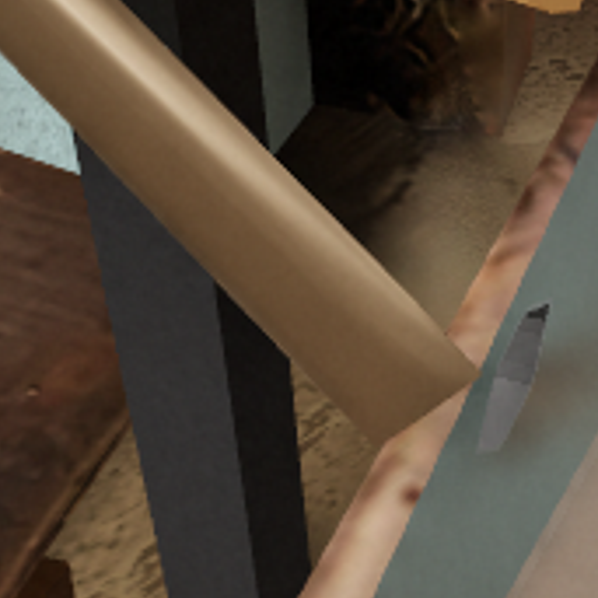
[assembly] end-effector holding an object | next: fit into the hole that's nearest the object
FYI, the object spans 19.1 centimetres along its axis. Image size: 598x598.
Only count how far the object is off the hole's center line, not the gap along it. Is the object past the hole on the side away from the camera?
Yes
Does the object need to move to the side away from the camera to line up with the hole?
No
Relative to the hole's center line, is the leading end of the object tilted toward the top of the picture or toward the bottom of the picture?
Down
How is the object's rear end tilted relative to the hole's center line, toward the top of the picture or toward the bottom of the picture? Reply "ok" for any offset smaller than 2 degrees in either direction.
Up
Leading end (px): (428, 412)
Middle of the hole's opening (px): (512, 378)
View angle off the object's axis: 78 degrees
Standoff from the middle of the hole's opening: 3.8 mm
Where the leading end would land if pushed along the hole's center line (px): (471, 422)
